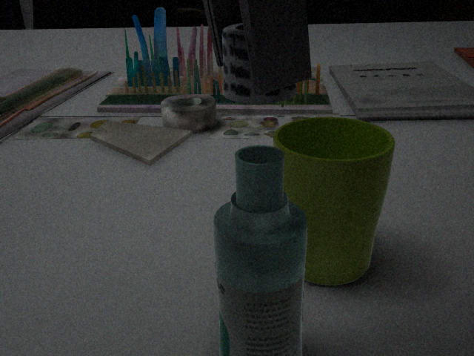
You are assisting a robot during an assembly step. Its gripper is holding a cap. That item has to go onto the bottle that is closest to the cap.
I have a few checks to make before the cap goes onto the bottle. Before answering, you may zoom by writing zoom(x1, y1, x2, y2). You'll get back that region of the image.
zoom(190, 70, 330, 210)
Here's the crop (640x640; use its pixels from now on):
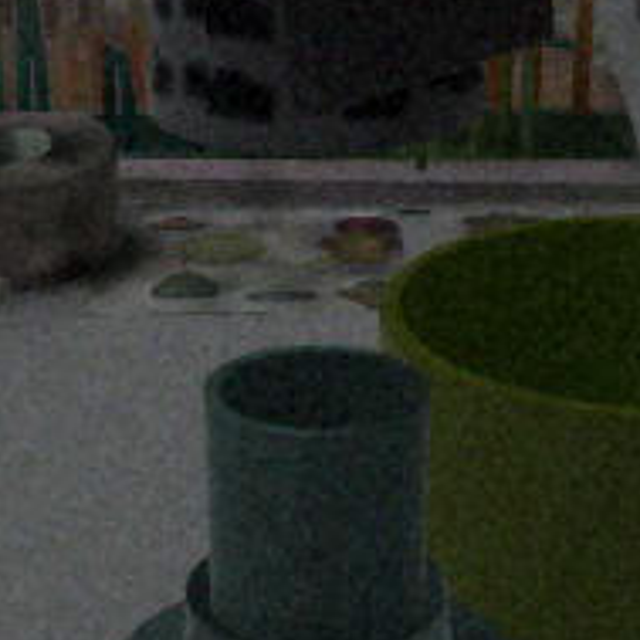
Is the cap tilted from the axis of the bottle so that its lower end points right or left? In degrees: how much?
1 degree right
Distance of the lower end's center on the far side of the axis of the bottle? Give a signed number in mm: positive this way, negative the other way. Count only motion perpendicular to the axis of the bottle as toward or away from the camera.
-4.2
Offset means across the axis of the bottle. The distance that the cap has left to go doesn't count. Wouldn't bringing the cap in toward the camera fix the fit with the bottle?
No
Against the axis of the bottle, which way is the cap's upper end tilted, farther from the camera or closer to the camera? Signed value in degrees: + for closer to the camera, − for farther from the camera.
1
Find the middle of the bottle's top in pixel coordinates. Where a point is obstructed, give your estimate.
(315, 388)
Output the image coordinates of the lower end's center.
(317, 101)
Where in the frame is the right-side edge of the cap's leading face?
(487, 96)
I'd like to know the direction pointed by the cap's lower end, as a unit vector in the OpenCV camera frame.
[0.04, 0.89, 0.46]
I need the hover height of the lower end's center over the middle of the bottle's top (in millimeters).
27.2
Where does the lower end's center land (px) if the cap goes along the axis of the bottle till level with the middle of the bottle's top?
(319, 407)
